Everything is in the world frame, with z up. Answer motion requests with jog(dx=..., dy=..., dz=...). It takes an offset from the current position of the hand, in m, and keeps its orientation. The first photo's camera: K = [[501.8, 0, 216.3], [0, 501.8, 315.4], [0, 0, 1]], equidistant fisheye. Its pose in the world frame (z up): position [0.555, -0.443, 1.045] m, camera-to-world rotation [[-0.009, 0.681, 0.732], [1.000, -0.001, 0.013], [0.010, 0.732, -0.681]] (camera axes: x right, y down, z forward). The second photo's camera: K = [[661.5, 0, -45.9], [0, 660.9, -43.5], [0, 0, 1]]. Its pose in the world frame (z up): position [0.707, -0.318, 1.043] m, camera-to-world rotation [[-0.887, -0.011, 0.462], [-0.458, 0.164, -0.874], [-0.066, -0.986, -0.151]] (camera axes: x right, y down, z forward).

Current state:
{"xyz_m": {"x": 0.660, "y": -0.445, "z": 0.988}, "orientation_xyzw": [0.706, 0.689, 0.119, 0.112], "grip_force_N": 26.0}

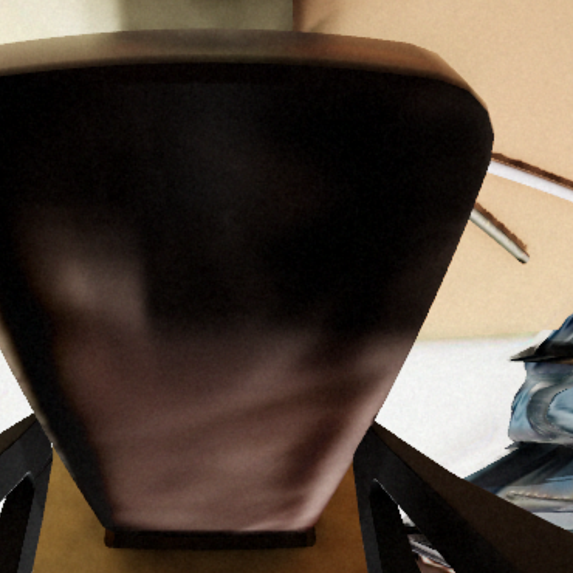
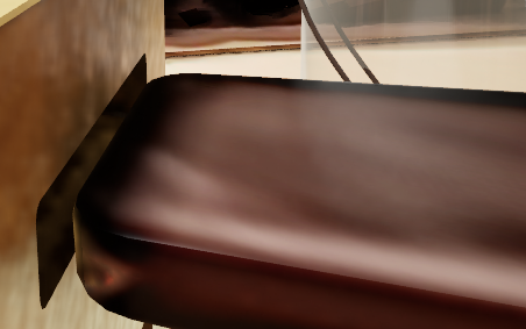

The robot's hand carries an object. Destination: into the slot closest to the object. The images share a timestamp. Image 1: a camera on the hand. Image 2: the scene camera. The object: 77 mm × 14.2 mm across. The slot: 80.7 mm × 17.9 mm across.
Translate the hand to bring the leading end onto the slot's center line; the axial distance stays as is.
jog(dx=0.000, dy=0.001, dz=0.002)
